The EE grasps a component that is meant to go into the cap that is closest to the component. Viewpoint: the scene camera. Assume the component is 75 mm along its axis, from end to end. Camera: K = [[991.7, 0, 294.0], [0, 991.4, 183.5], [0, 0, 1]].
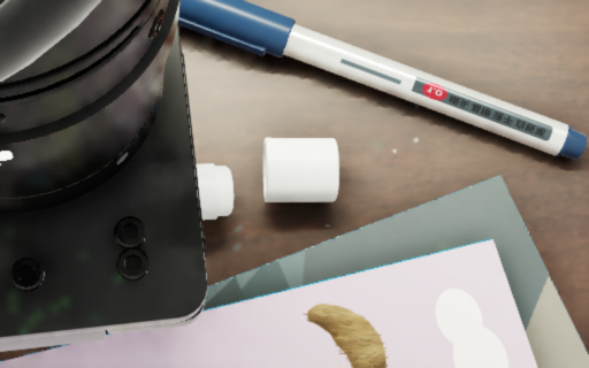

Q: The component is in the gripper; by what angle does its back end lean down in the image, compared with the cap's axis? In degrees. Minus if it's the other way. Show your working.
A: Leading end at [229, 190]
10 mm back along its center line: [195, 192]
If it were straight, that would be at [195, 190]
The difference has a component of 1.5 px down in the image
At about 3.4 px/mm, that's 1.5 / 3.4 = 0.4 mm
Its back end leans asin(0.4 / 10) = 2° that way, so its leading end points up in the image
So: 2

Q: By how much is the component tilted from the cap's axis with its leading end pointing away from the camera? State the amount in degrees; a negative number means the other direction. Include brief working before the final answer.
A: If it were straight, the component would be seen about 89° from end-on
It's seen about 79° from end-on
Its back end leans 89 - 79 = 10° toward the camera, so its leading end points away from the camera
So: 10

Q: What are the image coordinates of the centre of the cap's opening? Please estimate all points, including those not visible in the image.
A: [264, 170]

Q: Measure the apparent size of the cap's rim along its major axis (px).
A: 56

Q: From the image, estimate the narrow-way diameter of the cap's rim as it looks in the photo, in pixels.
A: 3

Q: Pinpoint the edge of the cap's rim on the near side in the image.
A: [266, 169]

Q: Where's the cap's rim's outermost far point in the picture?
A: [263, 170]

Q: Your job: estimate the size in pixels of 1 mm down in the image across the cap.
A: 3.3

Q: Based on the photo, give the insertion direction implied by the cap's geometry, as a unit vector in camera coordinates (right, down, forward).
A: [1.00, 0.00, 0.09]

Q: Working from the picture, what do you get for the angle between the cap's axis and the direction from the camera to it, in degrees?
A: 87

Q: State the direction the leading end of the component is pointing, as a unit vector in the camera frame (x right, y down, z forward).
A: [0.97, -0.05, 0.25]

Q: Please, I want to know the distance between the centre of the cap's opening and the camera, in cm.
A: 29.9 cm

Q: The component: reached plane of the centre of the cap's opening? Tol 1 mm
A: No

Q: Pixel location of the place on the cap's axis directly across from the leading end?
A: [228, 170]

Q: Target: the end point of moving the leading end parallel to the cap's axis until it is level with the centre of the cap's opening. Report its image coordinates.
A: [265, 190]
